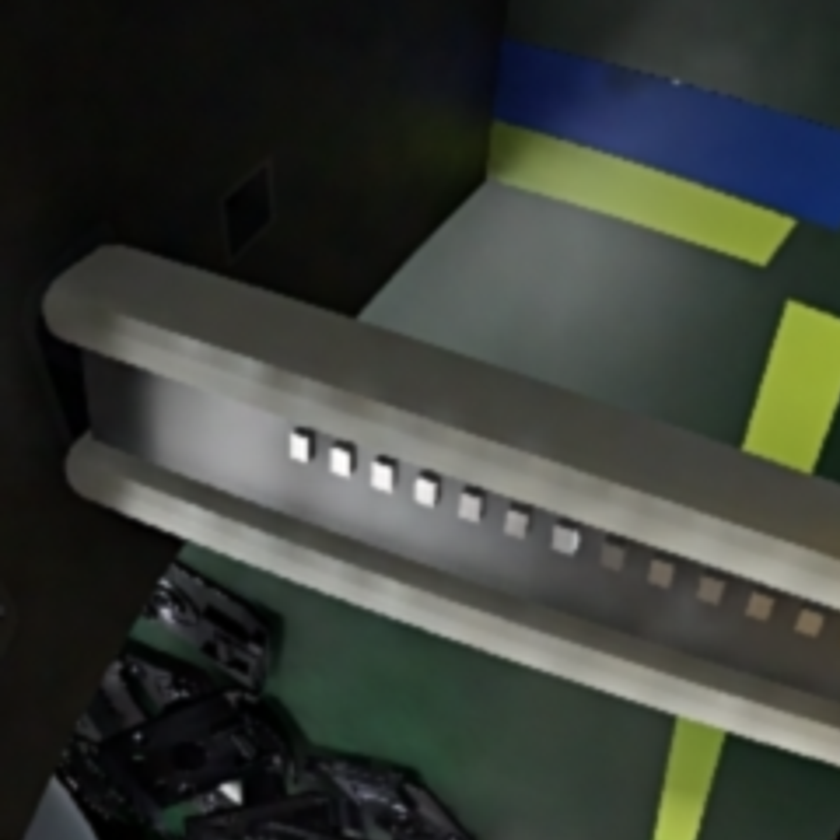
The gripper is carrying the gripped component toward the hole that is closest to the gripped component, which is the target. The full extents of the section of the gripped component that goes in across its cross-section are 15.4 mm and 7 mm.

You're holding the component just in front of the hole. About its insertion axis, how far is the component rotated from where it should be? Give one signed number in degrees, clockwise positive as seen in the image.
+12.3°
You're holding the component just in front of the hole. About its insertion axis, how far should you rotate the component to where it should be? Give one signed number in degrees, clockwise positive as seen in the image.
-12.3°
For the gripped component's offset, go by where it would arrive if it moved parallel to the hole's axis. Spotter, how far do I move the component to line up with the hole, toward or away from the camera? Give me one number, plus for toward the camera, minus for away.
-5.0 mm
